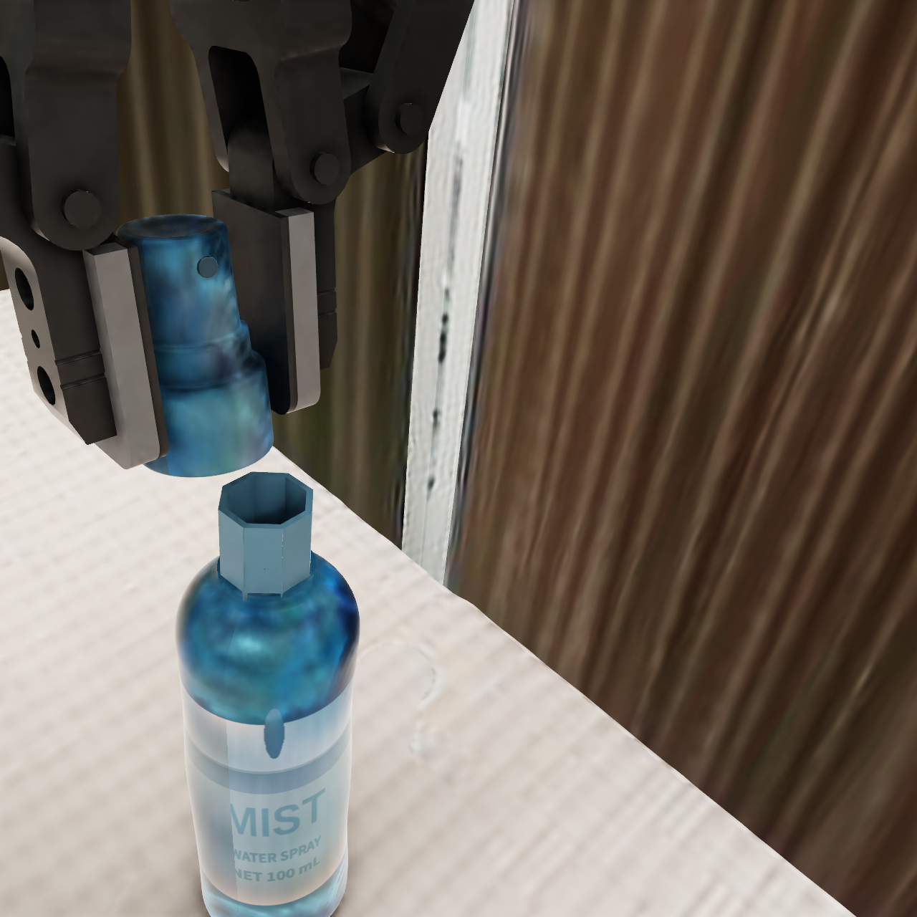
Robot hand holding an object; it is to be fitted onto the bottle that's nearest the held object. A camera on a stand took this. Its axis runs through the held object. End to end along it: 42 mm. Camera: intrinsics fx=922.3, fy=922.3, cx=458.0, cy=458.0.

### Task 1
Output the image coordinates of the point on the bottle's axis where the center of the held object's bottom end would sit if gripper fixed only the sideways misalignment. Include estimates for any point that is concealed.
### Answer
(265, 449)

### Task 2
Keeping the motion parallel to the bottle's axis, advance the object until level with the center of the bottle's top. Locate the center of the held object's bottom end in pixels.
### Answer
(209, 497)

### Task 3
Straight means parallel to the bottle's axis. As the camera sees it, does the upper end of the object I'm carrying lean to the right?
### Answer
No

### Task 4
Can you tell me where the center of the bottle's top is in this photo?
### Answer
(266, 498)

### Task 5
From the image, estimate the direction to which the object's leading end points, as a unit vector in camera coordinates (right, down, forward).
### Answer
[-0.03, 0.87, 0.49]

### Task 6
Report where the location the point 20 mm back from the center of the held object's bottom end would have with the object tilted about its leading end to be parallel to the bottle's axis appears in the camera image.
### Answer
(200, 353)

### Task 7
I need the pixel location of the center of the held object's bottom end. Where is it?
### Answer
(206, 447)

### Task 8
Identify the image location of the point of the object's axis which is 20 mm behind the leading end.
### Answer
(193, 347)

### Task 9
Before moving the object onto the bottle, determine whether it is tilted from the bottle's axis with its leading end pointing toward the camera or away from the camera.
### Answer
toward

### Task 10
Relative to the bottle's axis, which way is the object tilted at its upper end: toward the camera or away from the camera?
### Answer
away
